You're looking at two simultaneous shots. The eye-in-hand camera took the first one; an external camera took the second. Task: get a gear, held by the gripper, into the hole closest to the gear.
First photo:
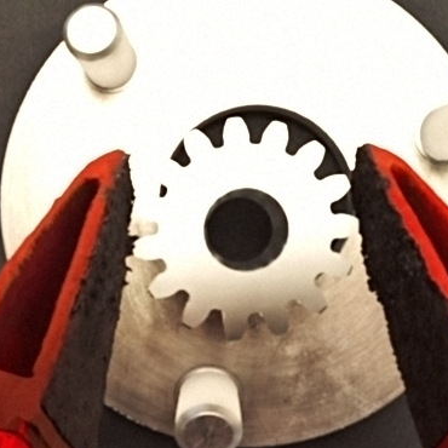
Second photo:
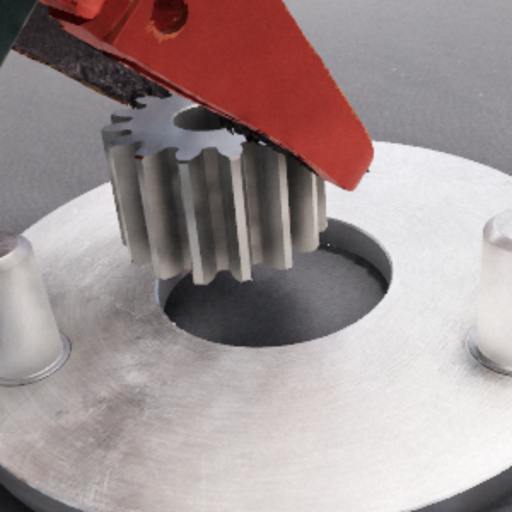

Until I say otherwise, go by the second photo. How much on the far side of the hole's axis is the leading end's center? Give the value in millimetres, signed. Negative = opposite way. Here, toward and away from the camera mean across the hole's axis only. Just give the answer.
0.8
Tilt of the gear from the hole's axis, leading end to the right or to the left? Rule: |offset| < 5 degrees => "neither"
neither
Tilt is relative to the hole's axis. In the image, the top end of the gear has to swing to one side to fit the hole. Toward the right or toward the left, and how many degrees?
Toward the left, 1.7°
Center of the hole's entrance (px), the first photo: (258, 200)
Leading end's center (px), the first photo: (239, 229)
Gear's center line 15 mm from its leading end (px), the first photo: (243, 229)
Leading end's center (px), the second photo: (224, 231)
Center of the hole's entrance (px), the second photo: (273, 272)
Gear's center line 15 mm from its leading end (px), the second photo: (217, 165)
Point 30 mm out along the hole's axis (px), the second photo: (258, 144)
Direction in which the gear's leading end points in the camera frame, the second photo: [0.08, 0.85, 0.52]
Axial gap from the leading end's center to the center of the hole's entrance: 11.4 mm
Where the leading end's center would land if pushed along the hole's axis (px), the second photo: (231, 276)
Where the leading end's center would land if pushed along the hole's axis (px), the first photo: (236, 228)
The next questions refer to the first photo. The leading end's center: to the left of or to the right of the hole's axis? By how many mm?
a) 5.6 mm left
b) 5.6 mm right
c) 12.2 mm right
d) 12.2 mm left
a
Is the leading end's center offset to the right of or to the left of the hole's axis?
Left
